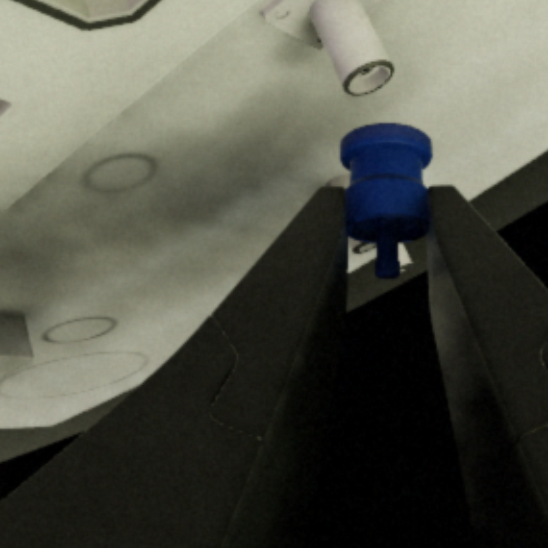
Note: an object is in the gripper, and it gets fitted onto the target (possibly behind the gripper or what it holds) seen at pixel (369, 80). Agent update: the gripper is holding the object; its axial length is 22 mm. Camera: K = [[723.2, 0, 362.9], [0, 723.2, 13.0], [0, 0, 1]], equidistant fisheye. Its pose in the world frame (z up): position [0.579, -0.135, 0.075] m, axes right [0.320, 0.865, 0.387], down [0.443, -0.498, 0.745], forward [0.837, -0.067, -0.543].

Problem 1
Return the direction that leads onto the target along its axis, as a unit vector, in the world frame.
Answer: [0.00, 0.00, -1.00]
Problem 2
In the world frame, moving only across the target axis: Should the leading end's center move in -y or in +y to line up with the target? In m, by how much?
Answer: +y, 0.0031 m
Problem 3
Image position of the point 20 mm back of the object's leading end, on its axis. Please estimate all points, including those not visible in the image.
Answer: (387, 264)
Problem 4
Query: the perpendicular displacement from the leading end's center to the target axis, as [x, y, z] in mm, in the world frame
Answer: [-8.0, 3.1, 0.0]
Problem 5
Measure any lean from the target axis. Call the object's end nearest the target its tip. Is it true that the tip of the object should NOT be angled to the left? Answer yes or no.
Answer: no
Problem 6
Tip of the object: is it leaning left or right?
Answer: Right.
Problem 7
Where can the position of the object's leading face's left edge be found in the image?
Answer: (341, 147)
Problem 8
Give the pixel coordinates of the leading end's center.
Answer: (385, 142)
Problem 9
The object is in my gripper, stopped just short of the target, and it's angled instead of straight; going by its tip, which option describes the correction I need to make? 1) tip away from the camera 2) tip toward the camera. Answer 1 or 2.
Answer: 2
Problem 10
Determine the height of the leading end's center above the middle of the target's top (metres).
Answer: 0.0068 m
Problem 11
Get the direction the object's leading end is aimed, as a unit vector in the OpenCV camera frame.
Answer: [0.00, -0.81, 0.59]
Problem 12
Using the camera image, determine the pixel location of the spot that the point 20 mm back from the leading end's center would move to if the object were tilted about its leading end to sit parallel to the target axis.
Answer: (440, 254)
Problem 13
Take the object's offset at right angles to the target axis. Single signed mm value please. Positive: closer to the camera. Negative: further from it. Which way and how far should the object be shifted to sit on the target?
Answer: 8.3
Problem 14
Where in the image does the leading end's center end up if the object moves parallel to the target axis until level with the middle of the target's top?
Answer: (368, 107)
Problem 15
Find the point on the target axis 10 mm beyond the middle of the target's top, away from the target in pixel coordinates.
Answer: (396, 134)
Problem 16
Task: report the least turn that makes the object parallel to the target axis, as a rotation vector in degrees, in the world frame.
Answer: [-21, 8, 0]
